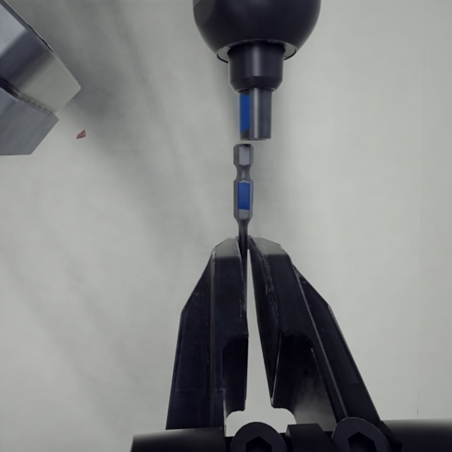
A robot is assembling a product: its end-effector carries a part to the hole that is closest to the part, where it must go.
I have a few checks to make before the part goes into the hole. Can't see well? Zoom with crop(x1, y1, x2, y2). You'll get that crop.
crop(200, 130, 300, 230)
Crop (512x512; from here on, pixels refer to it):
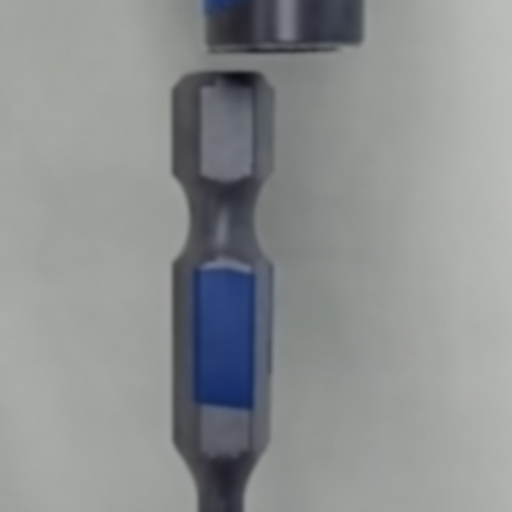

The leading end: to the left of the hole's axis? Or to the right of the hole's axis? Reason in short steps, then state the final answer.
Leading end at (222,71), hole at (283,50)
Gap along the axis ≈ 1.1 mm
Pushed straight in, it lands at (222,54)
Its miss has a component of 60.5 px to the left
Scale that way ≈ 15.39 px/mm
Offset = 60.5 / 15.39 = 3.9 mm
Answer: left

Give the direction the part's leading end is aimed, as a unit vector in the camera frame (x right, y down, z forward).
[-0.01, -0.97, -0.24]

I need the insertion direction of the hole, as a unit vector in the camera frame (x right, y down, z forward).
[-0.02, -0.97, -0.26]

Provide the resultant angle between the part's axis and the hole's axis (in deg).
1
